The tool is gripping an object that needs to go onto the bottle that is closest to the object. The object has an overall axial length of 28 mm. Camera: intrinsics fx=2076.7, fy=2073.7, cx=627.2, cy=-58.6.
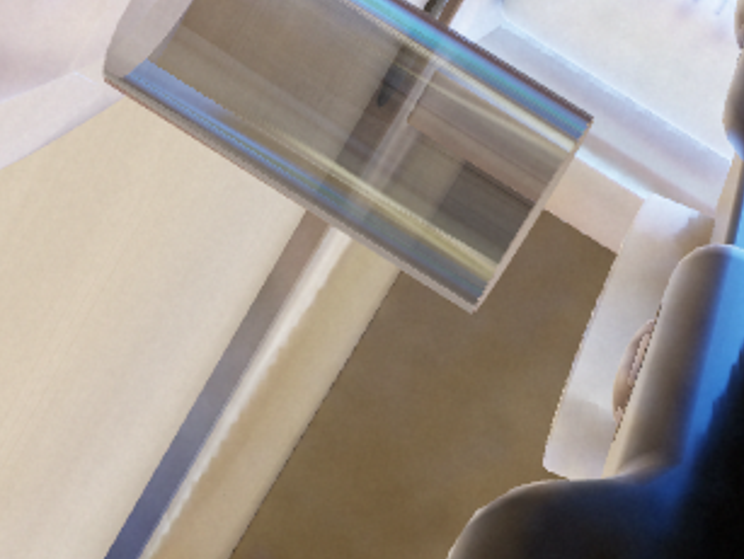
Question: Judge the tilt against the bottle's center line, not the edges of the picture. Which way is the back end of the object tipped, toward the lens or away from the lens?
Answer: Toward the lens

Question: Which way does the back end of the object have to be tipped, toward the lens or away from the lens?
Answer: Away from the lens

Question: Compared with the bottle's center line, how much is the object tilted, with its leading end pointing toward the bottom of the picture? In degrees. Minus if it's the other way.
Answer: 10.2

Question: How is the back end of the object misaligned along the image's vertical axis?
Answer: Tilted up

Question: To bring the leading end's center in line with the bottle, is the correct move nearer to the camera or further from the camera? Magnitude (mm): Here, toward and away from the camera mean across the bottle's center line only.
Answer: Unclear from this view: probably between 16 mm nearer and 1 mm further. A closer look or another angle would help.
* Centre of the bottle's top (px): (535, 215)
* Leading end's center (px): (598, 329)
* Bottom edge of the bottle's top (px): (472, 315)
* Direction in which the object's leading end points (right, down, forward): [-0.93, -0.35, 0.13]
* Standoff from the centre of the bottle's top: 7 mm
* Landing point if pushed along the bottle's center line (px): (504, 269)
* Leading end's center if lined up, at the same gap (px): (632, 276)
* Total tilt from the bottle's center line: 11.6 deg
